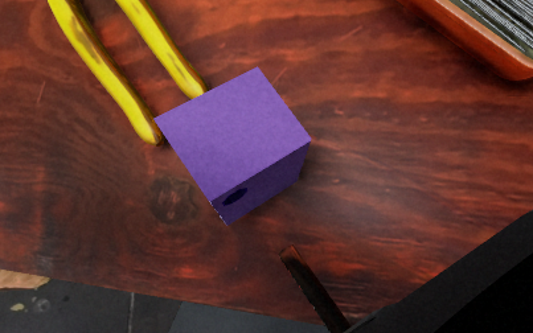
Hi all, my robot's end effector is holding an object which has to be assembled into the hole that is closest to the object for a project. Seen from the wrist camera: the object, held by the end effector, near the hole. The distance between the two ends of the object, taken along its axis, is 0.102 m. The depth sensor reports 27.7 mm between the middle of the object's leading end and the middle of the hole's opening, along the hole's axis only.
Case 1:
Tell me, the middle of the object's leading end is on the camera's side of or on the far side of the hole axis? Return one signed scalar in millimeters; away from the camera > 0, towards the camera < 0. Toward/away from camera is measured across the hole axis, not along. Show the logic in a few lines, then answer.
Leading end at x=285, y=250, hole at x=235, y=196
Gap along the axis ≈ 27.7 mm
Pushed straight in, it lands at x=247, y=195
Its miss has a component of 5.2 px away from the camera
Scale that way ≈ 0.72 px/mm
Offset = 5.2 / 0.72 = 7.2 mm
So: 7.2
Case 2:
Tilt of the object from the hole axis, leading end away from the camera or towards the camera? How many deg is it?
Away, 14 degrees
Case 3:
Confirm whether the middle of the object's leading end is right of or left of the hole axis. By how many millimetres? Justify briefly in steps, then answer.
Leading end at x=285, y=250, hole at x=235, y=196
Gap along the axis ≈ 27.7 mm
Pushed straight in, it lands at x=247, y=195
Its miss has a component of 10.8 px right
Scale that way ≈ 2.53 px/mm
Offset = 10.8 / 2.53 = 4.3 mm
So: Right, 4.3 mm
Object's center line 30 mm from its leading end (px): x=330, y=315
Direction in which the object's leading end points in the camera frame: [-0.57, -0.75, 0.34]
